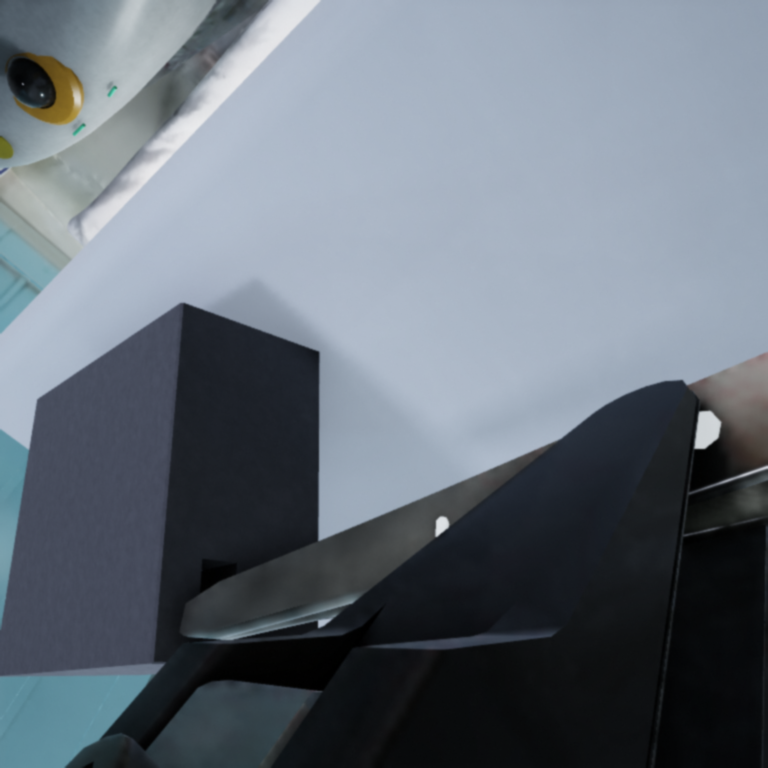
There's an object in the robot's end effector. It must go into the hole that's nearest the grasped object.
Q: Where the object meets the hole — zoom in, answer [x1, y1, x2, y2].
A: [0, 408, 360, 768]
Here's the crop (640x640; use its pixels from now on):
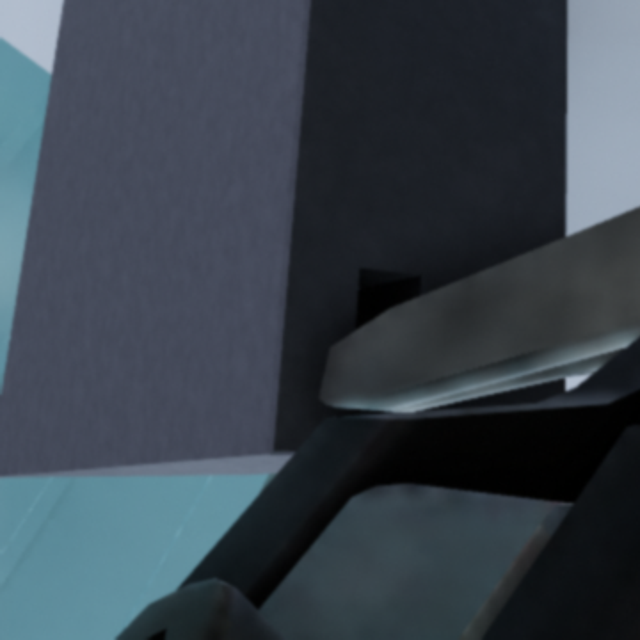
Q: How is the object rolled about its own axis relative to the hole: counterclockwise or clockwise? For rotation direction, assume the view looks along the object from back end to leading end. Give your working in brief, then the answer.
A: Across its leading end, its midline runs from [332, 411] to [345, 348]
Matched to the hole, that would run from [338, 413] to [339, 347]
So it's rolled about 14° clockwise
Final answer: Clockwise
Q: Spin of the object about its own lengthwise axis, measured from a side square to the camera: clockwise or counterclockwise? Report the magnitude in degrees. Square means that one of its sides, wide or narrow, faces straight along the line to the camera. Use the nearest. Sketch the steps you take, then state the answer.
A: Across its leading end, its midline runs from [332, 411] to [345, 348]
Square to the camera, that would run from [346, 411] to [331, 348]
So it's rolled about 30° clockwise
Final answer: 30° clockwise
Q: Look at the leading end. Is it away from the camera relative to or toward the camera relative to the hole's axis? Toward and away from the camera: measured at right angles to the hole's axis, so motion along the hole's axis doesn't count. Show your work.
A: Leading end at [338, 379], hole at [387, 330]
Gap along the axis ≈ 1.7 mm
Pushed straight in, it lands at [325, 381]
Its miss has a component of 66.7 px toward the camera
Scale that way ≈ 12.38 px/mm
Offset = 66.7 / 12.38 = 5.4 mm
Final answer: Toward
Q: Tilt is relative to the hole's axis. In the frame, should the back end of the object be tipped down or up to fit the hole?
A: down
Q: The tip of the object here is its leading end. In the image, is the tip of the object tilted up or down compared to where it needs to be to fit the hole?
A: down
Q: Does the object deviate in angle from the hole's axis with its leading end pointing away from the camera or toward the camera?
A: Toward
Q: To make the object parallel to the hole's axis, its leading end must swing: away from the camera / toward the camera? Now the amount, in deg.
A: 5° away
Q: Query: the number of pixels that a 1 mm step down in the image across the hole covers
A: 14.2
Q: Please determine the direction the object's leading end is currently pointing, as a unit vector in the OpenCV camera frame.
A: [-0.74, 0.36, 0.56]
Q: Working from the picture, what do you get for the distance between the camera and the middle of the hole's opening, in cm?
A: 10.2 cm
